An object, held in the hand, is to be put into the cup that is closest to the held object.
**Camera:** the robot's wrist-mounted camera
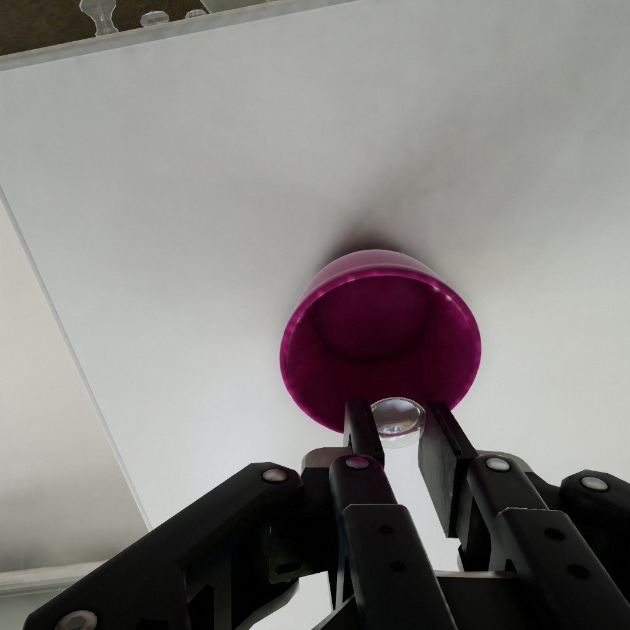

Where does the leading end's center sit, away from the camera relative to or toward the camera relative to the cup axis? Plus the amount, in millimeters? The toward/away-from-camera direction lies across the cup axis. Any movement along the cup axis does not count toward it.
Away, 17.1 mm
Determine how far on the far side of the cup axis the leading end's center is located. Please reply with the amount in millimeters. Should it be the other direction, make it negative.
17.1
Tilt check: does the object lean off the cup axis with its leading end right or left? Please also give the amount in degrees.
Right, 1.6°
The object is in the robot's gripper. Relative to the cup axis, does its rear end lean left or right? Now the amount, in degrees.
Left, 1.6°
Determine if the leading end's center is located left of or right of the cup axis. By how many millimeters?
Right, 0.7 mm
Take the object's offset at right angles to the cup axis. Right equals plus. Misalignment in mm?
0.7 mm
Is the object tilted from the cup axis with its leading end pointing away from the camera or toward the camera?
Toward
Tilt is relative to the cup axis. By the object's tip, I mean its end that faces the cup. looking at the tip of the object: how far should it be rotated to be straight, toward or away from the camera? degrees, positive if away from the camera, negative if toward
+8.3°
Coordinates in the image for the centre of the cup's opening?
[380, 361]
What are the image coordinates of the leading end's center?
[393, 416]
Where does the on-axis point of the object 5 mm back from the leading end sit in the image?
[395, 429]
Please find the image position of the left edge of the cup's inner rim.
[288, 377]
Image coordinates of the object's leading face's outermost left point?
[361, 420]
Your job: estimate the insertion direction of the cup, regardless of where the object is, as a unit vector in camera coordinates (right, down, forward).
[0.00, -0.48, 0.88]
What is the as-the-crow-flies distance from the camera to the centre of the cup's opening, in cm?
16.7 cm
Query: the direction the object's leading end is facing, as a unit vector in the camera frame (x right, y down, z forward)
[-0.01, -0.60, 0.80]
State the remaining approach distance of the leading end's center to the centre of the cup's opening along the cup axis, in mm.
4.2 mm
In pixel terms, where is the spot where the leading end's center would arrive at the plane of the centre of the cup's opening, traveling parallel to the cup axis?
[391, 407]
